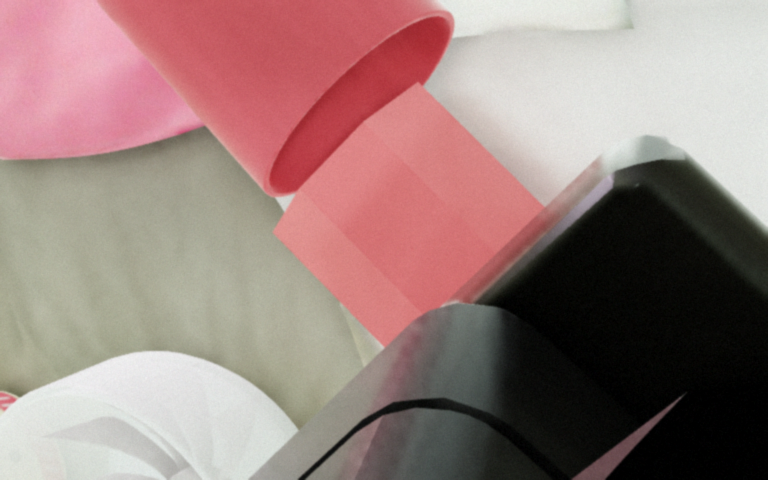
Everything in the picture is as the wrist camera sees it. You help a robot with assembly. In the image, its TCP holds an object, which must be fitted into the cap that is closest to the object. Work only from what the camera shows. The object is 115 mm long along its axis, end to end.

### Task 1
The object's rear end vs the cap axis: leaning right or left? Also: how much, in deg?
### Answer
1° right

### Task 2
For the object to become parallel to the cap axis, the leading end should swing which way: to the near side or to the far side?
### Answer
far side
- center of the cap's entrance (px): [361, 108]
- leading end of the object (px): [352, 160]
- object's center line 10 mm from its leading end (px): [405, 214]
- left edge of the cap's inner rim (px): [275, 192]
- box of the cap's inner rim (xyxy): [270, 17, 449, 193]
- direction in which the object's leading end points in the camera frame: [-0.70, -0.71, 0.08]
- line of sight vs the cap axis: 74°
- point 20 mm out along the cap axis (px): [465, 217]
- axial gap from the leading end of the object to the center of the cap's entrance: 4 mm
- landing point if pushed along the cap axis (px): [330, 137]
